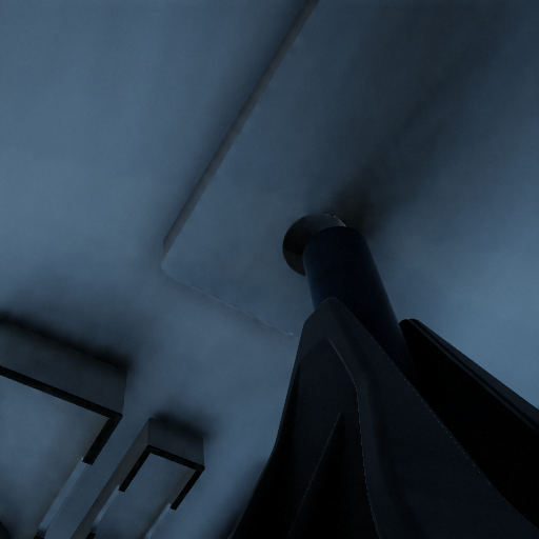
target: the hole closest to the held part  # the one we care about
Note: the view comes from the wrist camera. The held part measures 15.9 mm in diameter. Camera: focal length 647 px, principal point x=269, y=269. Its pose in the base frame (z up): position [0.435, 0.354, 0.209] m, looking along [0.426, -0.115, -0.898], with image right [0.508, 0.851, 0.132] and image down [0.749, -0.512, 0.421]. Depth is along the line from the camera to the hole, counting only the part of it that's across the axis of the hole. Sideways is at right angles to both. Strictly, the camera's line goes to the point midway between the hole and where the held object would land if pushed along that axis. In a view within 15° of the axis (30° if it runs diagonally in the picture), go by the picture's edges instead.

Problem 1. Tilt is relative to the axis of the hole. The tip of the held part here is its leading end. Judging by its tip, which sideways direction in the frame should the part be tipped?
Left
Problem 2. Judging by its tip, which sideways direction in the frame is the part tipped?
Right
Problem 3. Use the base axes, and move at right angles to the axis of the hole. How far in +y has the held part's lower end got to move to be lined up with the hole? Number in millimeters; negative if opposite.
-3.0
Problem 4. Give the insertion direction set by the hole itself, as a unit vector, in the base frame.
[0.00, 0.00, -1.00]
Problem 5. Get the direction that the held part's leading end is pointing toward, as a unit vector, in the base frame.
[-0.11, 0.13, -0.99]
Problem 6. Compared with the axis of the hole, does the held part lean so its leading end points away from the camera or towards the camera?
Towards
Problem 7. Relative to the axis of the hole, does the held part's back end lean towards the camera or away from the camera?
Away
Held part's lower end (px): x=335, y=253
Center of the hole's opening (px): x=316, y=245
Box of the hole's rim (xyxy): [283, 213, 350, 276]
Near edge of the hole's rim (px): x=301, y=217
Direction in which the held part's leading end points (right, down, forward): [-0.08, -0.56, 0.82]
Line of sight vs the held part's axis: 35 degrees
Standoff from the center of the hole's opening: 8.2 mm
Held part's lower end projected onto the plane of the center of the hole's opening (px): x=328, y=240
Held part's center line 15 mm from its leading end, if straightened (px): x=350, y=281
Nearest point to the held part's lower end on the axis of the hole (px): x=323, y=259
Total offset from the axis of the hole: 3.1 mm
